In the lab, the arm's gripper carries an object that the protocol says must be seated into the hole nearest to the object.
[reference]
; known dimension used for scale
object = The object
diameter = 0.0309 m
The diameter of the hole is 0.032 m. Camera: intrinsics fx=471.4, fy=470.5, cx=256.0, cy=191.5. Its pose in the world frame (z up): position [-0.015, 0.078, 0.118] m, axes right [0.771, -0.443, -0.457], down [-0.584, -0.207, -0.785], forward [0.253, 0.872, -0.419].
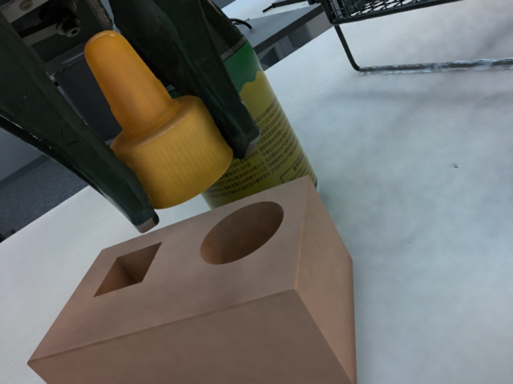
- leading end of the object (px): (188, 176)
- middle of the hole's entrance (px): (241, 231)
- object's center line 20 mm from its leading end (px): (152, 120)
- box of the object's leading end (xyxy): [143, 145, 233, 210]
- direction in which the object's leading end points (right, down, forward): [0.44, 0.76, 0.48]
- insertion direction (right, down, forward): [0.46, 0.78, 0.42]
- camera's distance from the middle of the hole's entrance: 16.0 cm
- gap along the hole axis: 2.87 cm
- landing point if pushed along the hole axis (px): (233, 246)
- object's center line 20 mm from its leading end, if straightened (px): (151, 119)
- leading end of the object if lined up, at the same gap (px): (198, 162)
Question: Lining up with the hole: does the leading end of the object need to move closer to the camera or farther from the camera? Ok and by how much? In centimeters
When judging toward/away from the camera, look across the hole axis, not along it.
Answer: 0.61 cm farther
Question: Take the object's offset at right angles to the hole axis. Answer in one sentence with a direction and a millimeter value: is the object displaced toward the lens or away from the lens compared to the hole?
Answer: It is displaced 6.1 mm toward the lens.
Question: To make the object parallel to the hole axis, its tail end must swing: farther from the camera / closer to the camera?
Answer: farther
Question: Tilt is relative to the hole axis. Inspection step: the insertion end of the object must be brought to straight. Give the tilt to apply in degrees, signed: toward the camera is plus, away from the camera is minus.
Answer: 3.8°
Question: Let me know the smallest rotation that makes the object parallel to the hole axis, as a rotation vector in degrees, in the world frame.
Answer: [-4, 1, 0]
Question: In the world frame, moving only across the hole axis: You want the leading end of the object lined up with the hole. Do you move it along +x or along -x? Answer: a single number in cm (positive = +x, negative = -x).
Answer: 0.58
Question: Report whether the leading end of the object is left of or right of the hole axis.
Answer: left
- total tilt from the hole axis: 3.8°
